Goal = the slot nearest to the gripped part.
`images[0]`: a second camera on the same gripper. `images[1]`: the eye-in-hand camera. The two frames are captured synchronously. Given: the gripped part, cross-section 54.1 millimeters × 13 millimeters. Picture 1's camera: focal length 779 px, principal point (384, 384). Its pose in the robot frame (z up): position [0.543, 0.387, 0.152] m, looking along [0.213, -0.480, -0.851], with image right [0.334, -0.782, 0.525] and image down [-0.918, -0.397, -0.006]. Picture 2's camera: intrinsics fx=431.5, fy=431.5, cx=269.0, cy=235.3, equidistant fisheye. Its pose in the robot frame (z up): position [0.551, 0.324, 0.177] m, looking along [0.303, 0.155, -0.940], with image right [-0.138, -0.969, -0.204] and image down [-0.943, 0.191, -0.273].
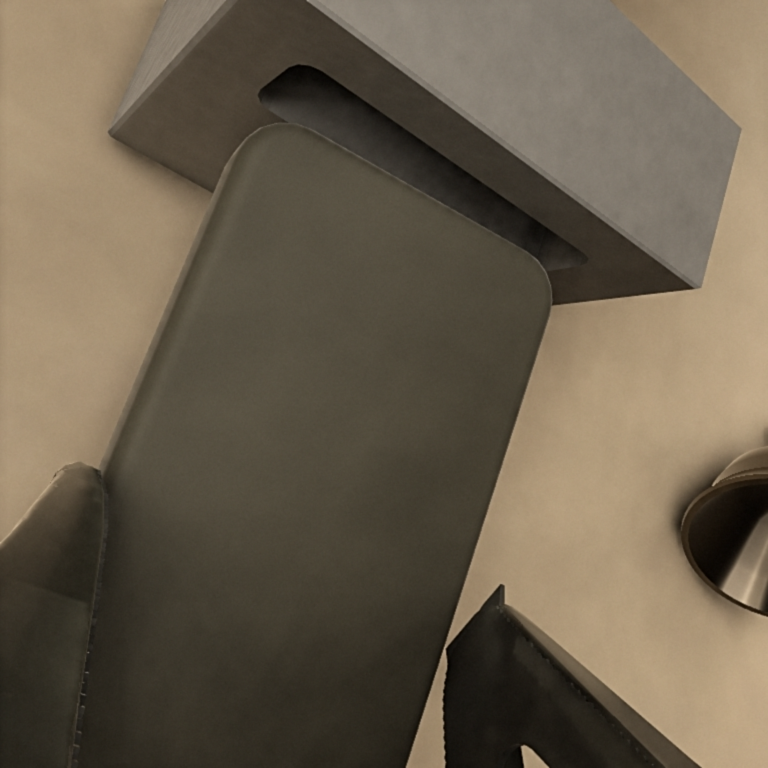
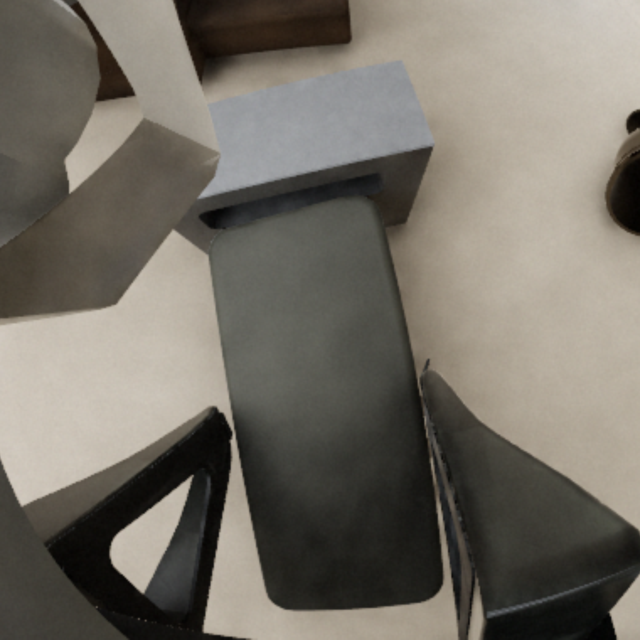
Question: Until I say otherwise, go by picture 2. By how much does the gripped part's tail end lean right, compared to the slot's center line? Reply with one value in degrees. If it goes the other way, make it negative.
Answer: 0

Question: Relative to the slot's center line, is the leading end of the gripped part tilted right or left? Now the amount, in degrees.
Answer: 0°

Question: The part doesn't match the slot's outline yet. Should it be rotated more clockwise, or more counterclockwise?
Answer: It should be rotated more clockwise.

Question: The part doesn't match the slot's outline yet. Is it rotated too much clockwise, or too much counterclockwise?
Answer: It's rotated too much counterclockwise.

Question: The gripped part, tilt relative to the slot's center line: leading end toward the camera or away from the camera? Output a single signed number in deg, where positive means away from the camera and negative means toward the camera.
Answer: -1

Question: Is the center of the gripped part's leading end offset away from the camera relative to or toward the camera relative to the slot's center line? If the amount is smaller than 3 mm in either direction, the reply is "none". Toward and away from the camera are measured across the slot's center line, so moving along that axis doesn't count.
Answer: none

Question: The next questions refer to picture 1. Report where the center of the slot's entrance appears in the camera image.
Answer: (434, 185)

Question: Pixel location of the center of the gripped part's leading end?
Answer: (411, 200)

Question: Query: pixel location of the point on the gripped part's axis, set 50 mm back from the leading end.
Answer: (297, 512)

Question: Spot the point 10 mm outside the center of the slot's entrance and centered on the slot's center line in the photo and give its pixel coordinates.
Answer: (414, 243)

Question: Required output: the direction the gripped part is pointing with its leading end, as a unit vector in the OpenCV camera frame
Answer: [0.33, -0.93, 0.19]

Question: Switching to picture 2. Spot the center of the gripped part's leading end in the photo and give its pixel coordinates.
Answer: (290, 215)

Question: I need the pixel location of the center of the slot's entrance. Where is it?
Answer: (293, 202)

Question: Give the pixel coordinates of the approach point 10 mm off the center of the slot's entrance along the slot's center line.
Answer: (299, 232)

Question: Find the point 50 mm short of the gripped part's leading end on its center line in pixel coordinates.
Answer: (320, 379)

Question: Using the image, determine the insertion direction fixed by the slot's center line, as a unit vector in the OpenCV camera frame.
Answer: [-0.17, -0.94, 0.31]

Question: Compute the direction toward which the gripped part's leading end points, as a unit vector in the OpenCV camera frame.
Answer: [-0.16, -0.94, 0.29]

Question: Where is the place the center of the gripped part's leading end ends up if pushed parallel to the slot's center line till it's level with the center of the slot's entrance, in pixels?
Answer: (288, 205)

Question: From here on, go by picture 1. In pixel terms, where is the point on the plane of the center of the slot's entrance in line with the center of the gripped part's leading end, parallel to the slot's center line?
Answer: (418, 181)
